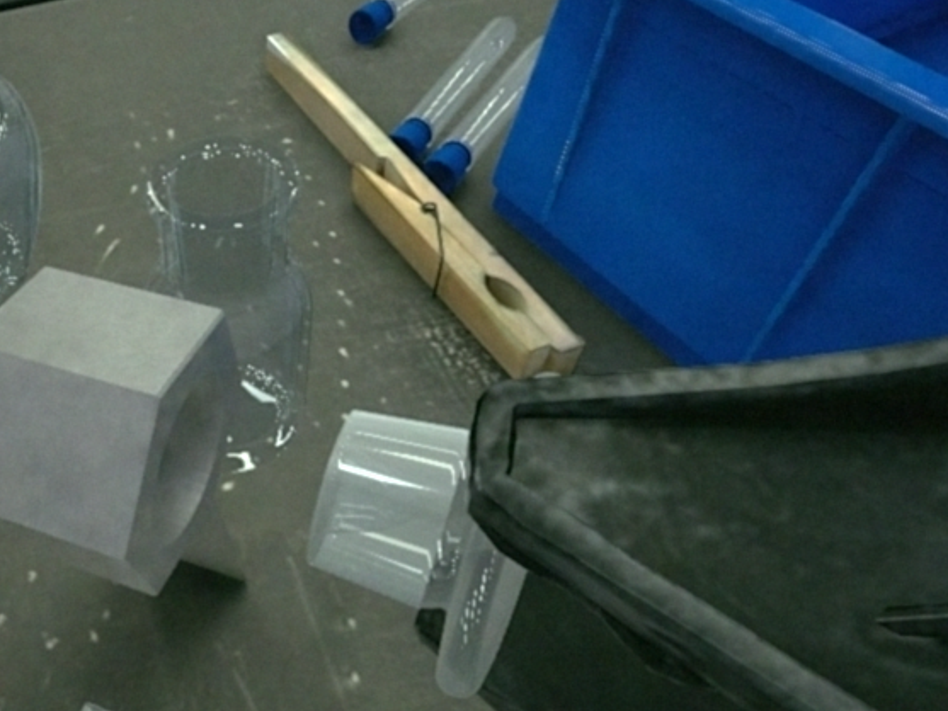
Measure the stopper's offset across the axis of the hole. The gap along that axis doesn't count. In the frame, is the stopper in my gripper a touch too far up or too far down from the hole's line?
up

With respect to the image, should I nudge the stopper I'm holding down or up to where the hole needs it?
down

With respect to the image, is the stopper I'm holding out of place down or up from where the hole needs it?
up

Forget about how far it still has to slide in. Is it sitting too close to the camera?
Yes

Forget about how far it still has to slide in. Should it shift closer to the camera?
No

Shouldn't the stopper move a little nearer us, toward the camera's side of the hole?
No
